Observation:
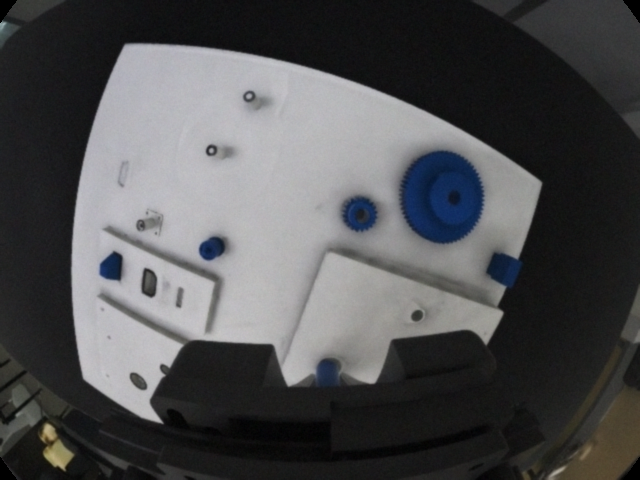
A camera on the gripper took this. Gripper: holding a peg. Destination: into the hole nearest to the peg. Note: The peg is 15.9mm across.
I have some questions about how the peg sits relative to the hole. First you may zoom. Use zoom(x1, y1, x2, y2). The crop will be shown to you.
zoom(270, 320, 370, 420)
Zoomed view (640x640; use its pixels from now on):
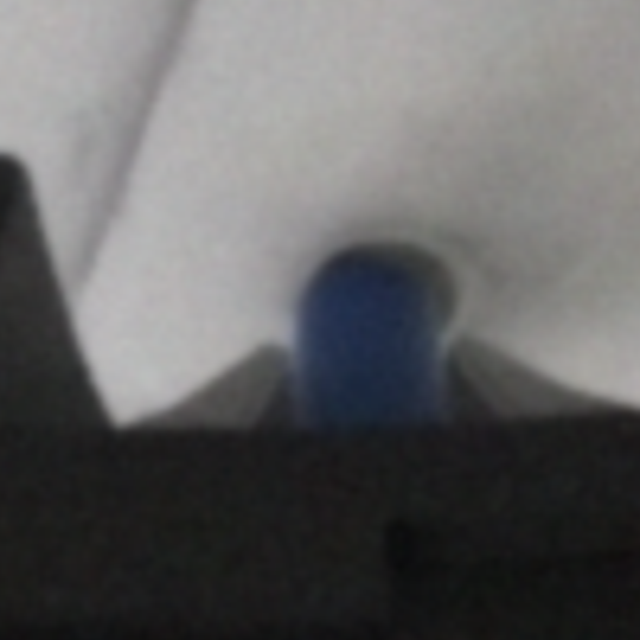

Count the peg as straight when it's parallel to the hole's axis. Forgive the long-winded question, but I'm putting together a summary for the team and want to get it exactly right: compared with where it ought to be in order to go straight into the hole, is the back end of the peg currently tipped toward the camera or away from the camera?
Toward

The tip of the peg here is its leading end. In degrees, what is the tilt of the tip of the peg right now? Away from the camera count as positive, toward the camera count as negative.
+14°

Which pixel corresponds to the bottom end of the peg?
(367, 319)

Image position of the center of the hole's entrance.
(381, 301)

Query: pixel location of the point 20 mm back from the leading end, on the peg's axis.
(369, 398)

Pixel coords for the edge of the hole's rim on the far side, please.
(382, 358)

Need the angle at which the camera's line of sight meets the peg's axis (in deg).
24 degrees

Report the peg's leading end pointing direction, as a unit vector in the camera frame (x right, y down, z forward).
[0.01, 0.06, 1.00]

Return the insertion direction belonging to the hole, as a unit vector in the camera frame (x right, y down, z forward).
[0.01, -0.18, 0.98]

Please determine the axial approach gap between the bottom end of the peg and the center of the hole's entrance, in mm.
4.1 mm

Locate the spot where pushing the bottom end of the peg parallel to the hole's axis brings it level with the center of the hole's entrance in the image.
(366, 298)

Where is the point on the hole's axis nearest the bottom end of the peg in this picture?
(381, 323)

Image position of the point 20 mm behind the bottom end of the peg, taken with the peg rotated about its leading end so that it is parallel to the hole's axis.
(369, 435)

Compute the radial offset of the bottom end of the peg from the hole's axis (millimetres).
1.7 mm
